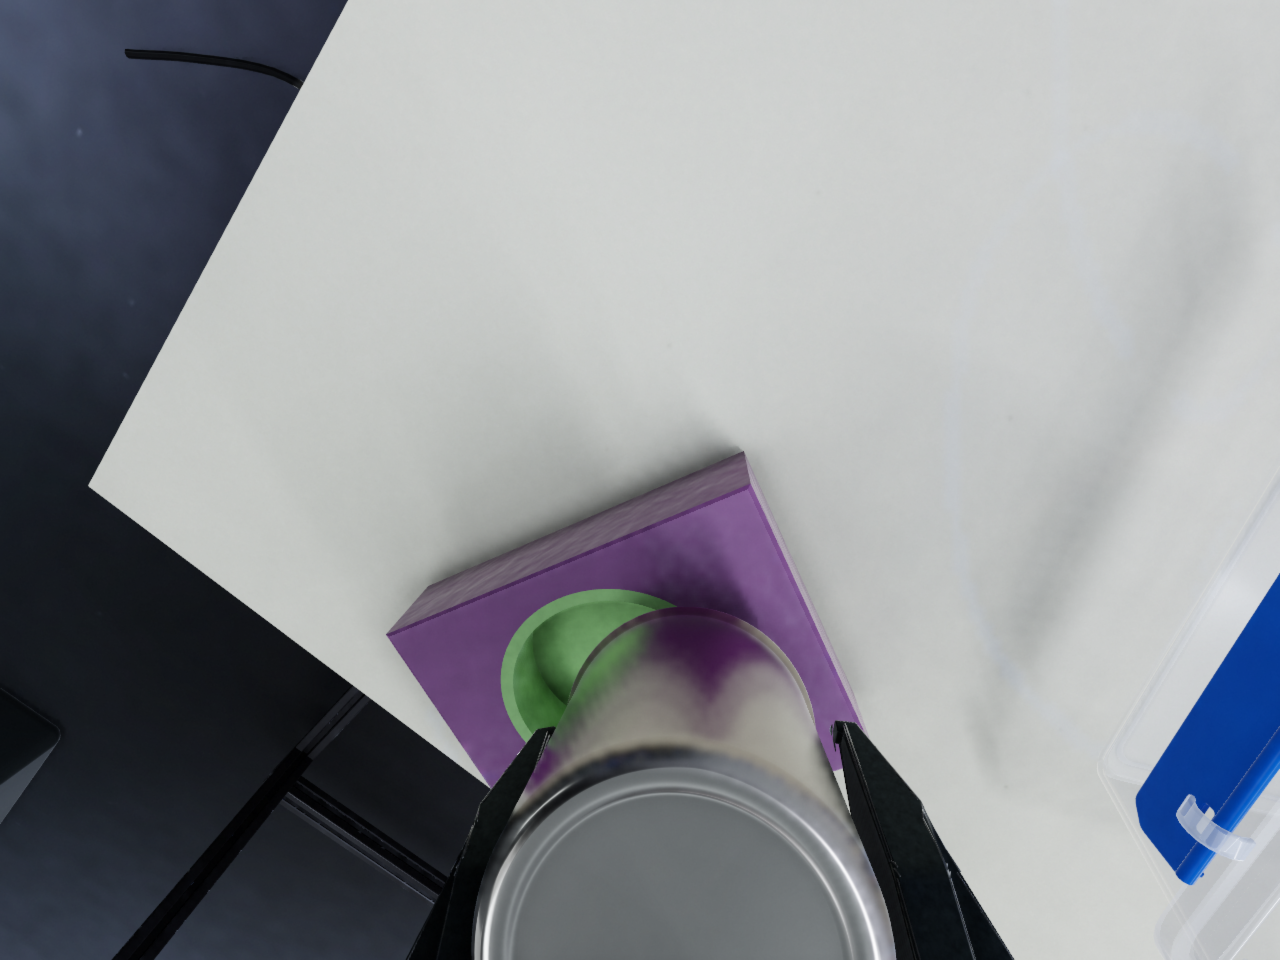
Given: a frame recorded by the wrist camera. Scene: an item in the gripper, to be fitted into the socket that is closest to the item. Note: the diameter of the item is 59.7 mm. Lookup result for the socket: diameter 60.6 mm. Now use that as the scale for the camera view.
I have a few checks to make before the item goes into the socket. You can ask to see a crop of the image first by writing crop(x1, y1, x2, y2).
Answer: crop(310, 290, 980, 960)
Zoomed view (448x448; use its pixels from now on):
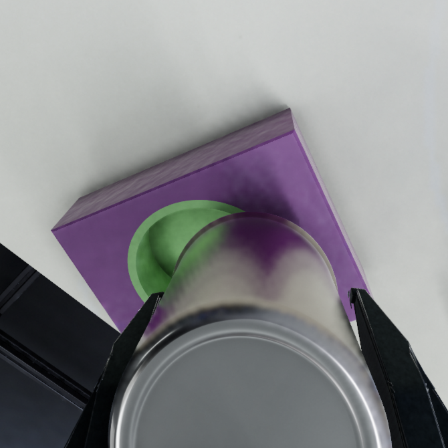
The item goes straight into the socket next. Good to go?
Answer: No. Tilt the item's rear end 2° right and 23° away from the camera, pivoting on its leading end. Shift the item 19.5 mm left and 11.9 mm away from the camera. Then push it straight in.
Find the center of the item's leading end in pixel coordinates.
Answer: (252, 296)
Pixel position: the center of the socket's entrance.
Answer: (205, 270)
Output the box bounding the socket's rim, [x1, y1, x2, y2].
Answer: [135, 208, 276, 326]
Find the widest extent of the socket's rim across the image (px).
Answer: 142 px
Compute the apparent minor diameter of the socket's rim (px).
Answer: 117 px
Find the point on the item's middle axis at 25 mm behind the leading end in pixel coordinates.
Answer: (251, 324)
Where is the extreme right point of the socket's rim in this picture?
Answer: (276, 281)
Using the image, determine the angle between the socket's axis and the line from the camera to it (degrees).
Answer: 39°
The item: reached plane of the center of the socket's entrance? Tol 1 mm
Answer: no
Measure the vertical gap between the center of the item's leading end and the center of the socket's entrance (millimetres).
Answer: 24.2 mm
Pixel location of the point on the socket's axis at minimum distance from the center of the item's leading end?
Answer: (196, 313)
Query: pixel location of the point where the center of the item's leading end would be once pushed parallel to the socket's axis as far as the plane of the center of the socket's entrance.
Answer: (254, 254)
